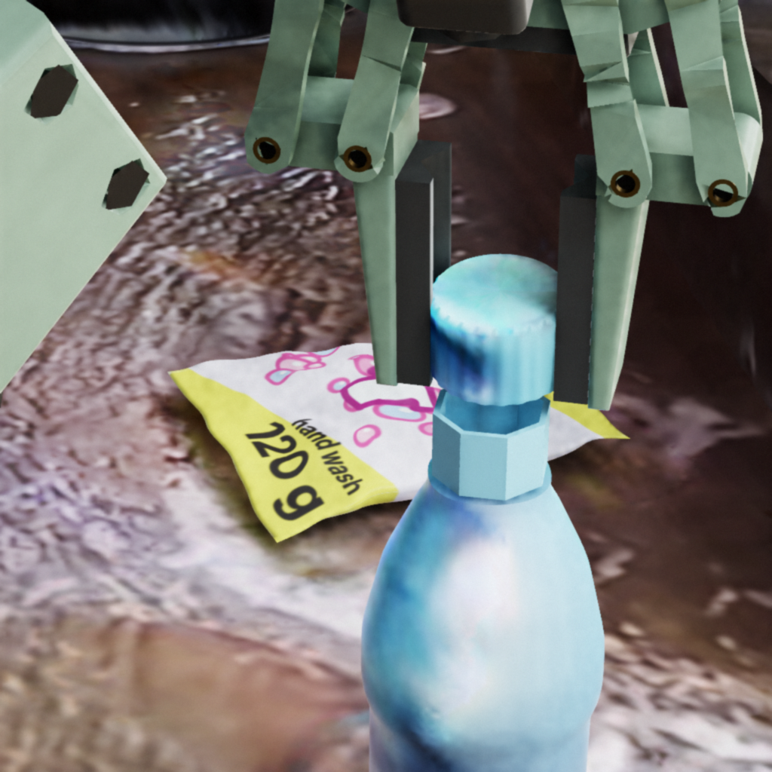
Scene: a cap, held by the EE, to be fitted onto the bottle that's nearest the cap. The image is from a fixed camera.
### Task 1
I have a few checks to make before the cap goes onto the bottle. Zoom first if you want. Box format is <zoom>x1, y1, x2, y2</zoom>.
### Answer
<zoom>330, 210, 610, 490</zoom>
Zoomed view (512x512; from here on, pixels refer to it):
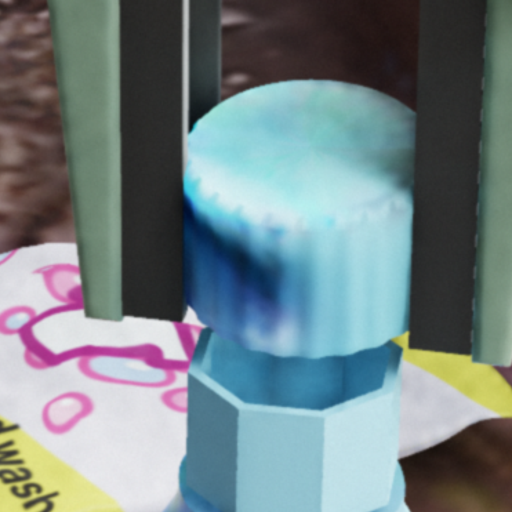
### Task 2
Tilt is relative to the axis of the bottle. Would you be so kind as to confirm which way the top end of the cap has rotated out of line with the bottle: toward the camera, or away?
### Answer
Toward
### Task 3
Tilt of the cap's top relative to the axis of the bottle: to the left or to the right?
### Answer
left
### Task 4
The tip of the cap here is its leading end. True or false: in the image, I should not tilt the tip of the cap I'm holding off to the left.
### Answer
False
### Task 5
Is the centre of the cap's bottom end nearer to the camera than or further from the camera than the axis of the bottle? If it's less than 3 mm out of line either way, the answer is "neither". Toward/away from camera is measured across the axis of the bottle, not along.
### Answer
further
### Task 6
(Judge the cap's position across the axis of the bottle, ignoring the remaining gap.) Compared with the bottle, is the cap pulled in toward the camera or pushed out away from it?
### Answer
Pushed out
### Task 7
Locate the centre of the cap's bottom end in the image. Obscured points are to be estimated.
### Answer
x=310, y=280
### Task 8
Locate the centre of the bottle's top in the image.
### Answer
x=295, y=359
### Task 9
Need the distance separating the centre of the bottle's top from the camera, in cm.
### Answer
47.4 cm
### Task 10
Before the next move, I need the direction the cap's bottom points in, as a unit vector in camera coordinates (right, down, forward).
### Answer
[0.04, 0.80, 0.60]
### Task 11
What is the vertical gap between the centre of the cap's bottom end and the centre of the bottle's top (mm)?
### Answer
6.4
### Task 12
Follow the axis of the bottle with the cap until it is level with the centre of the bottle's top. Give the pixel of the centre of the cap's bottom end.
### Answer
x=308, y=325
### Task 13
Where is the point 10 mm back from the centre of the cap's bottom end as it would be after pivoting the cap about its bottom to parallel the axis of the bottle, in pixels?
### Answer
x=312, y=207
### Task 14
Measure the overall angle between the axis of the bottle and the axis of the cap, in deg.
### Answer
7
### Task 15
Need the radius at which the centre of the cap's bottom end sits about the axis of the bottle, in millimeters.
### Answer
8.3
